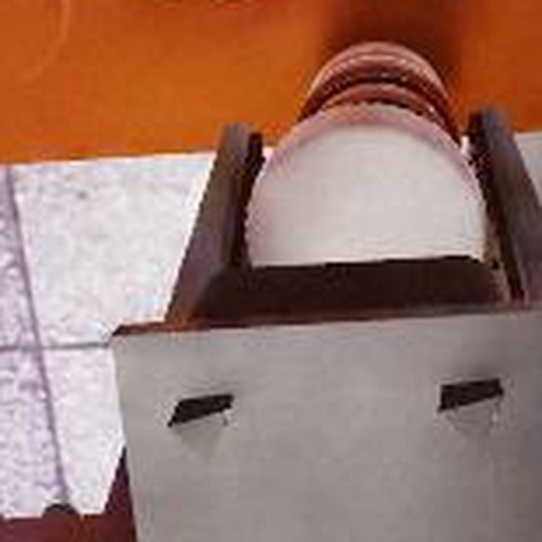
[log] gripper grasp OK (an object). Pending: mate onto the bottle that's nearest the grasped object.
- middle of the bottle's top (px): (376, 169)
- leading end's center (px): (366, 213)
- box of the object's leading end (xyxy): [253, 102, 480, 315]
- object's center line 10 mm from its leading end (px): (366, 237)
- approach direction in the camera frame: [0.03, -0.25, 0.97]
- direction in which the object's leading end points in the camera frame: [0.02, -0.32, 0.95]

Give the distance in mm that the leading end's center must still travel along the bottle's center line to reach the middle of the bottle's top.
Hard to tell from nearly end-on: roughly 20 to 38 mm. A side view would help.
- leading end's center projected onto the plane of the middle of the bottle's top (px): (368, 169)
